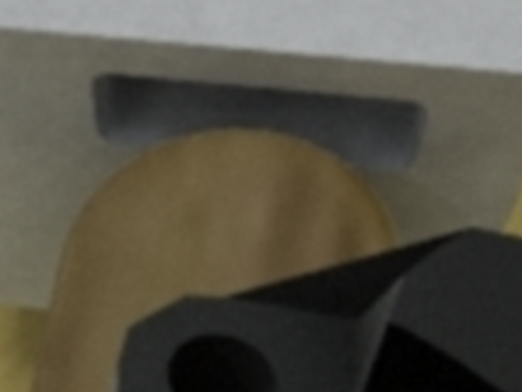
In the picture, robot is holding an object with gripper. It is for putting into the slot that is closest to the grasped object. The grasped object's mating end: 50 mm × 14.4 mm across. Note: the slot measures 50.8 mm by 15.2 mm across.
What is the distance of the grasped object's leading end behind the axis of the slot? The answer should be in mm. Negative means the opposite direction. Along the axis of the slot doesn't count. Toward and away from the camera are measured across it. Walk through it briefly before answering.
Leading end at (249, 153), slot at (254, 123)
Gap along the axis ≈ 2.3 mm
Pushed straight in, it lands at (251, 141)
Its miss has a component of 17.6 px away from the viewer
Scale that way ≈ 4.54 px/mm
Offset = 17.6 / 4.54 = 3.9 mm
Answer: 3.9
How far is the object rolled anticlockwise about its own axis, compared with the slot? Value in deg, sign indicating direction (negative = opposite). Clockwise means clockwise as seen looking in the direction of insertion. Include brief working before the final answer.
Across its leading end, its midline runs from (195, 149) to (305, 156)
Matched to the slot, that would run from (195, 147) to (304, 158)
So it's rolled about 2° anticlockwise
Answer: 2
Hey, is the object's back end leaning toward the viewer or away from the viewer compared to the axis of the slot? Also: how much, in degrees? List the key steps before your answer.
If it were straight, the object would be seen about 50° from end-on
It's seen about 50° from end-on
Its back end leans 50 - 50 = 0°
Answer: 0°
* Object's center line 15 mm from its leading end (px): (236, 233)
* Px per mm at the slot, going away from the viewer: 4.6
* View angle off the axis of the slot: 49°
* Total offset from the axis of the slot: 3.9 mm
